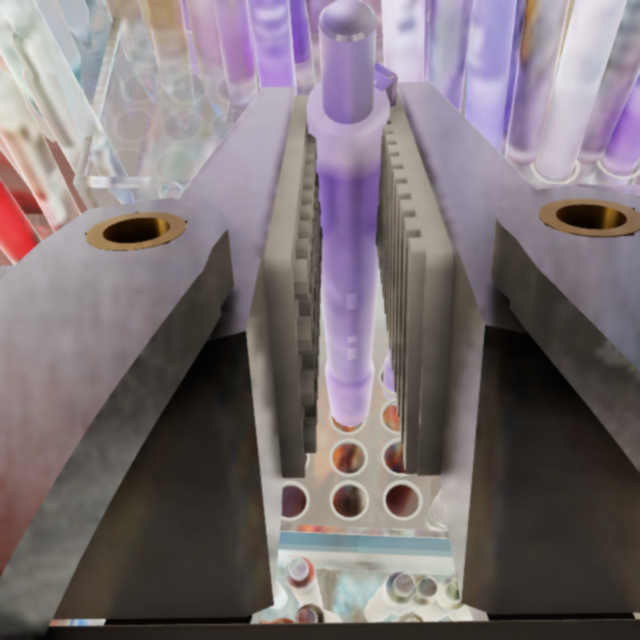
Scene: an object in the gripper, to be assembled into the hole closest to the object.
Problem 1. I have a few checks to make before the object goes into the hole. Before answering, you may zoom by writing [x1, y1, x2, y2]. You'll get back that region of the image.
[300, 350, 460, 510]
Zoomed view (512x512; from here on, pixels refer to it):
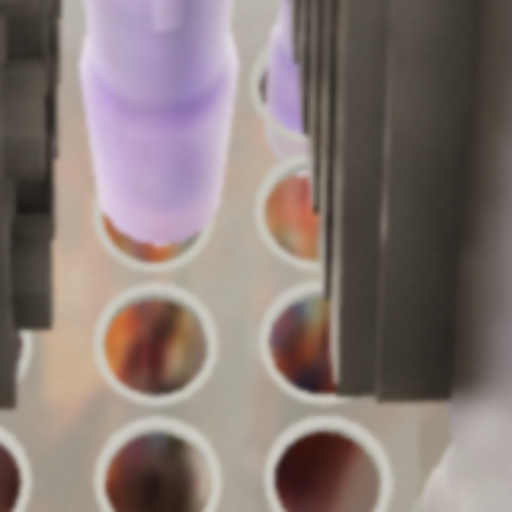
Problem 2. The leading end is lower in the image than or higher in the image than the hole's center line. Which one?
Lower
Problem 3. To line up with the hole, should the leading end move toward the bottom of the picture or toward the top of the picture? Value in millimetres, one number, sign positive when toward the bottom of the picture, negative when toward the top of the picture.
-4
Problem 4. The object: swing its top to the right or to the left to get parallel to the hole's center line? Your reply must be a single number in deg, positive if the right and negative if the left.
0
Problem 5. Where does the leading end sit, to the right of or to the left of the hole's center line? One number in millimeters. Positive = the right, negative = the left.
0
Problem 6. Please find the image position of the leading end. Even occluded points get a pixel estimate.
(160, 239)
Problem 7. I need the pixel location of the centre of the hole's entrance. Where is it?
(155, 343)
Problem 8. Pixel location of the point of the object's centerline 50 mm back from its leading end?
(158, 33)
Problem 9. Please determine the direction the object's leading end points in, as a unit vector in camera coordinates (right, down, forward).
[0.04, 0.42, 0.91]
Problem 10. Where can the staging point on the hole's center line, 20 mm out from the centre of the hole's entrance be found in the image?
(155, 295)
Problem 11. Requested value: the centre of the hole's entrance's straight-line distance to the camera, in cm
26.2 cm
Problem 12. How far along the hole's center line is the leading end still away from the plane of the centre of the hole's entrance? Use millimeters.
Unclear when looking along the axis: probably 34 to 62 mm. A look from the side would help.
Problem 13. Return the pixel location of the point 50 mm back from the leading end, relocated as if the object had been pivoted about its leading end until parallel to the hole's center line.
(159, 33)
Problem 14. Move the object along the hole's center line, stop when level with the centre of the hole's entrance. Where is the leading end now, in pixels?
(160, 379)
